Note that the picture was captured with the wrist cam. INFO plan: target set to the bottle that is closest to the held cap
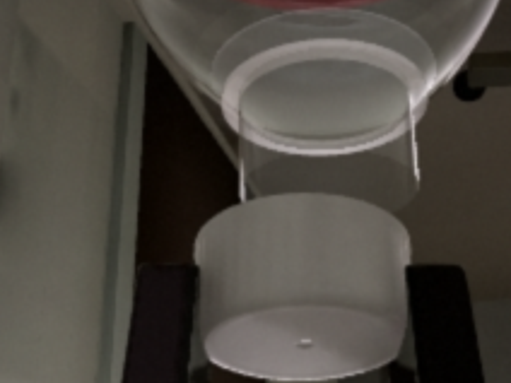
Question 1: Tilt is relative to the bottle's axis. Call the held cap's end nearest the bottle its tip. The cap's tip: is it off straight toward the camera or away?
Away, by 7.8°.

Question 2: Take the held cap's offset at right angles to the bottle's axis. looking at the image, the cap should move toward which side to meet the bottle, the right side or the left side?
the right side

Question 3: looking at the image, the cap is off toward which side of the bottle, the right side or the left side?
the left side
